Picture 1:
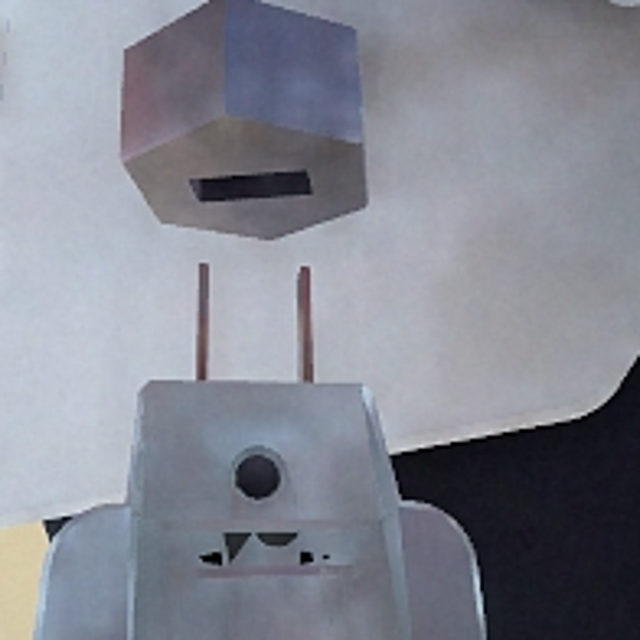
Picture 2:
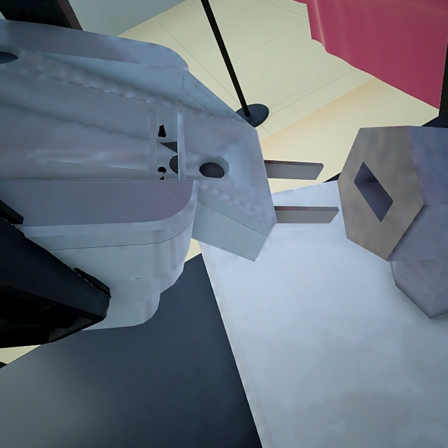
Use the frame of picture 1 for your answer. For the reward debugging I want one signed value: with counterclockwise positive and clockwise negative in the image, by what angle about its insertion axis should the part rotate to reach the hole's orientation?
13°
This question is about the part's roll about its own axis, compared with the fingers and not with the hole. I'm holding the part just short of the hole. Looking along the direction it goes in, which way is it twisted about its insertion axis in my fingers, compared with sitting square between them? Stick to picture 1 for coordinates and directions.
Clockwise
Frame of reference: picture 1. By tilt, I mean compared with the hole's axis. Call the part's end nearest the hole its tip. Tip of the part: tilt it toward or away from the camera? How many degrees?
Toward, 2°
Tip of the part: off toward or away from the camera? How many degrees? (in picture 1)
Away, 2°
